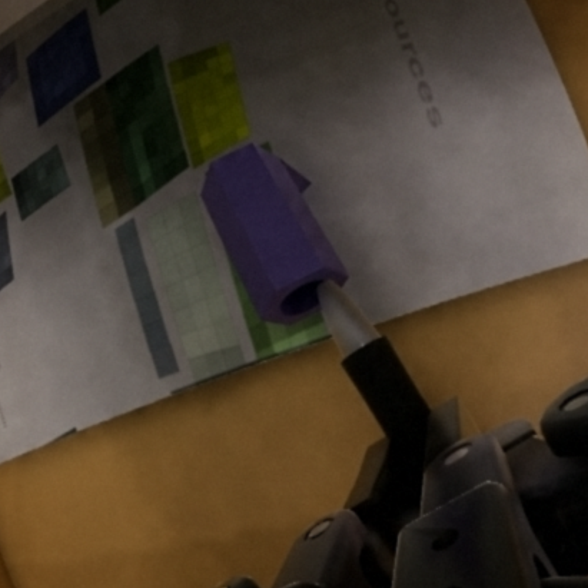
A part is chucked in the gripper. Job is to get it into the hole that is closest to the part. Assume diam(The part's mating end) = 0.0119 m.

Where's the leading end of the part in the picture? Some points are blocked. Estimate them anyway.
(323, 283)
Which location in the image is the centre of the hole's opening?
(305, 298)
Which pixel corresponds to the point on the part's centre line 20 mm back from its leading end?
(370, 361)
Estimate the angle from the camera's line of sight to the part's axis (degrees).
77.3
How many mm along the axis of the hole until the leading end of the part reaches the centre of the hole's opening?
1 mm
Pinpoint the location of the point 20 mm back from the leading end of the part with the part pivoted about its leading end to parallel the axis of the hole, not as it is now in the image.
(366, 358)
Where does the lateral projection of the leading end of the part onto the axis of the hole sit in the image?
(308, 302)
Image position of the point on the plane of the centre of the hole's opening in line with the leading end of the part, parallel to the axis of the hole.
(320, 278)
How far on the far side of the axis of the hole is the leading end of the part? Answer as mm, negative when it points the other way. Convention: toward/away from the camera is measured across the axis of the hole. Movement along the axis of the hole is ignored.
-5
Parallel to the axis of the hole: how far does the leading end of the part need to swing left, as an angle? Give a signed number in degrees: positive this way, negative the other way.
-1.8
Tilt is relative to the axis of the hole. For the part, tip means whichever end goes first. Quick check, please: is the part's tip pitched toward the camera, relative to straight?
Yes
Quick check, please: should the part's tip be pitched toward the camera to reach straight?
No
